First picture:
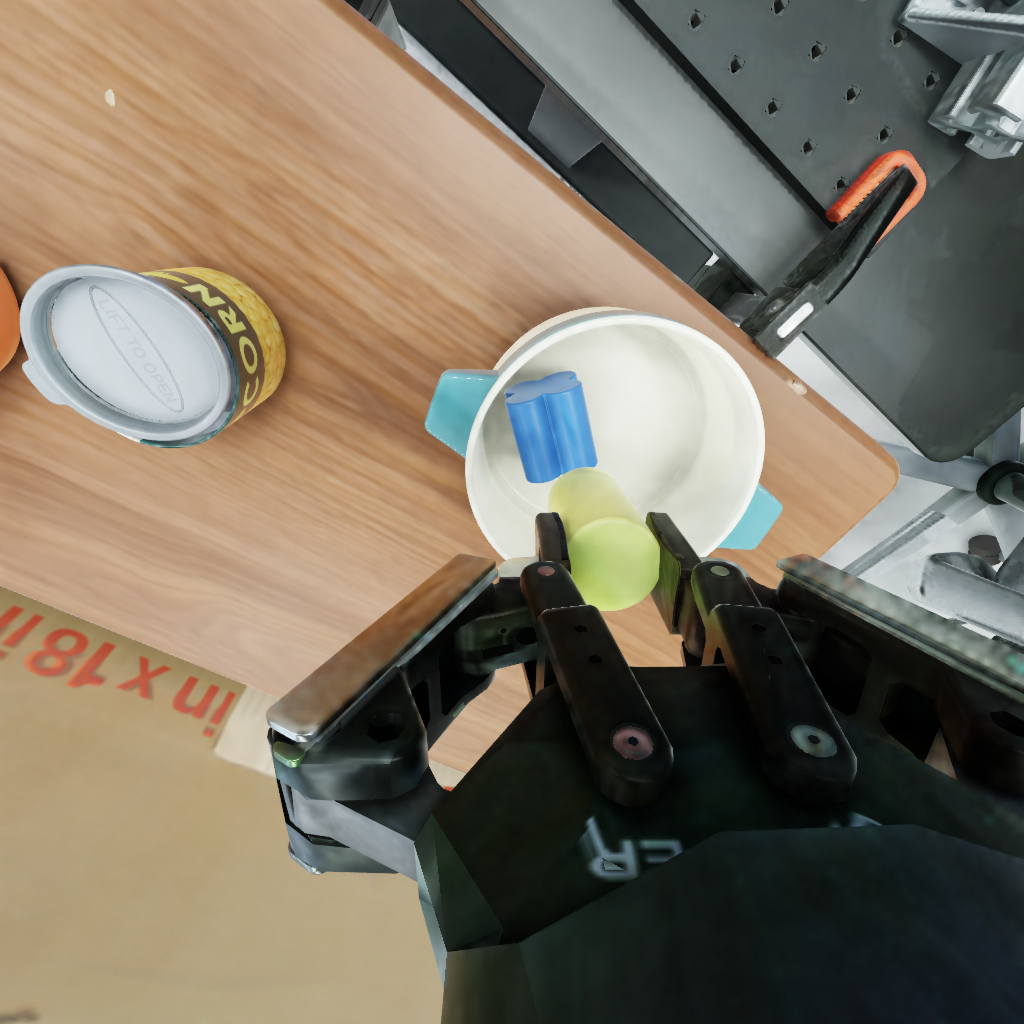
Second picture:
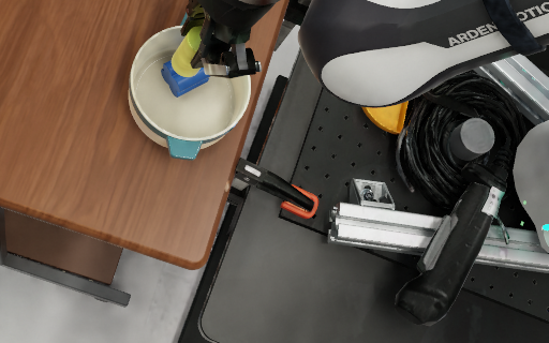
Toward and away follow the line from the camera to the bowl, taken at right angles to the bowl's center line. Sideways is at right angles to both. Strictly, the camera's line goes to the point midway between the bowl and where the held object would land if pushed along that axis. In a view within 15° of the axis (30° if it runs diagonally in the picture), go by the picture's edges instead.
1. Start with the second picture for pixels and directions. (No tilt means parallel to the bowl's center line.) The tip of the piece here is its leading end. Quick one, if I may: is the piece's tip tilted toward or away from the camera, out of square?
Toward
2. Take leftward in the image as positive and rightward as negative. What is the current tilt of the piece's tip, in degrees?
5.2°
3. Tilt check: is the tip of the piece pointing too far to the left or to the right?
left
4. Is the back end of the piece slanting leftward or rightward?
It slants rightward.
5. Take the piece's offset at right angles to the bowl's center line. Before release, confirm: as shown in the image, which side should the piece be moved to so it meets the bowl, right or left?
Right
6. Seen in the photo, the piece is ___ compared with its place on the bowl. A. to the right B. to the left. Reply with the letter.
B
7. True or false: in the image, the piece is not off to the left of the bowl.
False
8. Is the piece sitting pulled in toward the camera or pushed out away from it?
Pushed out away from the camera, 8 mm.
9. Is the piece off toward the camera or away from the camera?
away from the camera
